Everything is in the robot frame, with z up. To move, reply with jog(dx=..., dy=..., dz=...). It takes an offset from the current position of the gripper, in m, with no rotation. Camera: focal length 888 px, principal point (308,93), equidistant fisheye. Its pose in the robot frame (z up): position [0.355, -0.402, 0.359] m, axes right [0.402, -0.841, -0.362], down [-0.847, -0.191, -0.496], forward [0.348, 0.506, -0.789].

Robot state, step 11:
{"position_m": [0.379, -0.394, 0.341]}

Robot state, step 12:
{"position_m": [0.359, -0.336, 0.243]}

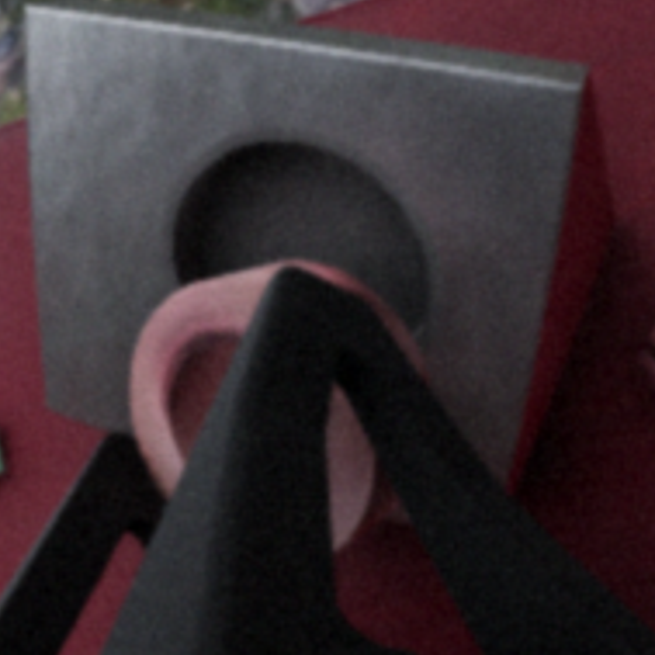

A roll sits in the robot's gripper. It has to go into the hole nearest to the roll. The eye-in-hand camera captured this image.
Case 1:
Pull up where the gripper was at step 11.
[0.379, -0.394, 0.341]
